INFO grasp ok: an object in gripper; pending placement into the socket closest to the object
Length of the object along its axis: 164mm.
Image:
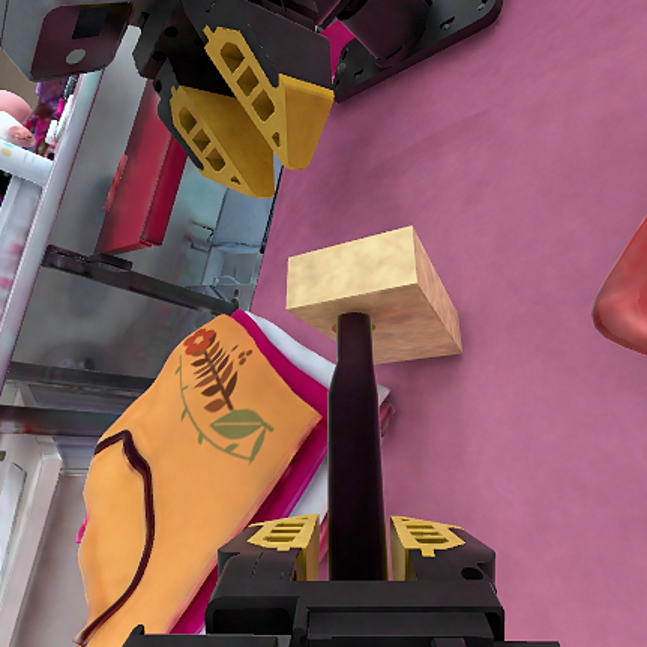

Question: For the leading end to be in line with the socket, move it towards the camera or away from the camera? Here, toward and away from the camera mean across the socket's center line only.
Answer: away
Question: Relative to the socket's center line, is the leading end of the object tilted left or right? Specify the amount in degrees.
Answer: 1 degree right
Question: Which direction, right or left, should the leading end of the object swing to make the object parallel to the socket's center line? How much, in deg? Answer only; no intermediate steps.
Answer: 1 degree left
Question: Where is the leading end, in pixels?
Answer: (353, 317)
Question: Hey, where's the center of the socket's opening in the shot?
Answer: (353, 328)
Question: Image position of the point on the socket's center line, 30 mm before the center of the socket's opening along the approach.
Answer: (354, 382)
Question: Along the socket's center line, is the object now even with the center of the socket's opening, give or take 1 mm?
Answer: yes
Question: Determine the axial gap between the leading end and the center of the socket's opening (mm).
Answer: 0
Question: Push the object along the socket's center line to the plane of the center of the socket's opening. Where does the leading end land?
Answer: (353, 316)
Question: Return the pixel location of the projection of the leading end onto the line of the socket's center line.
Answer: (353, 328)
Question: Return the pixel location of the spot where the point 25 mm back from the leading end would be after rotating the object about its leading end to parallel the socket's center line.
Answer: (354, 365)
